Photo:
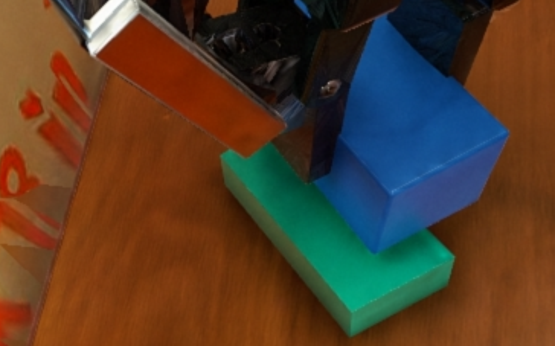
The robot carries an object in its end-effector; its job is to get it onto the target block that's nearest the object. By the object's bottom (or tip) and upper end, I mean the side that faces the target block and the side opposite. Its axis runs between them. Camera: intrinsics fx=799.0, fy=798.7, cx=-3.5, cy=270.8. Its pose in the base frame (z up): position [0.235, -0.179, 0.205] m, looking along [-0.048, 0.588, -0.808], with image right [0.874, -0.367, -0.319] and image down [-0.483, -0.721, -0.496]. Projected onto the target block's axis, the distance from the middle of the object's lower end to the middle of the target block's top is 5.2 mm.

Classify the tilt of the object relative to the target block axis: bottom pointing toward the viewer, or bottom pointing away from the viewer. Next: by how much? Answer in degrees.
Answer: 4° away

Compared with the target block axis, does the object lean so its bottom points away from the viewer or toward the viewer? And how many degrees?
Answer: 4° away

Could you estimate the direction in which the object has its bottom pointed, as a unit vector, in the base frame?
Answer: [-0.01, 0.10, -0.99]

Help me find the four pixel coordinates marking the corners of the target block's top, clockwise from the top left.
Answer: (218, 154), (306, 105), (456, 257), (351, 313)

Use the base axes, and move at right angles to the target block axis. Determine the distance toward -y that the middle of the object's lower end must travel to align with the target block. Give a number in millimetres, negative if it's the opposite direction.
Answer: +8

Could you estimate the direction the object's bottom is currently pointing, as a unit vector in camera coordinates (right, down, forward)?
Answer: [0.27, 0.42, 0.86]

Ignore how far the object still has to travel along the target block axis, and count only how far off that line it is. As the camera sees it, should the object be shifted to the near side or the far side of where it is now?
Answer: the near side

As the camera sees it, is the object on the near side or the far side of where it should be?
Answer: the far side

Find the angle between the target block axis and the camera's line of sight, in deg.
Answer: 34

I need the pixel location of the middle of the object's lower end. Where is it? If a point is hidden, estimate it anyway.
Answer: (352, 145)

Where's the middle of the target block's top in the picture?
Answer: (327, 201)

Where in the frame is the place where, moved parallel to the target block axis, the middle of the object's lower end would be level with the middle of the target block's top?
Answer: (351, 157)

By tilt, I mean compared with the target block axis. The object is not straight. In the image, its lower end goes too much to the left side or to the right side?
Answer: left

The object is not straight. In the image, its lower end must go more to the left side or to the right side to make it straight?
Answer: right

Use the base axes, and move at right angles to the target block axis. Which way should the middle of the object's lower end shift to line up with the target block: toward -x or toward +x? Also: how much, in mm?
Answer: 13 mm -x

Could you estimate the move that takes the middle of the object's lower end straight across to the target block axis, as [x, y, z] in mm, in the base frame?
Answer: [-13.0, -8.3, 0.0]

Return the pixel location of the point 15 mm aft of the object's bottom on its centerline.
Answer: (359, 111)
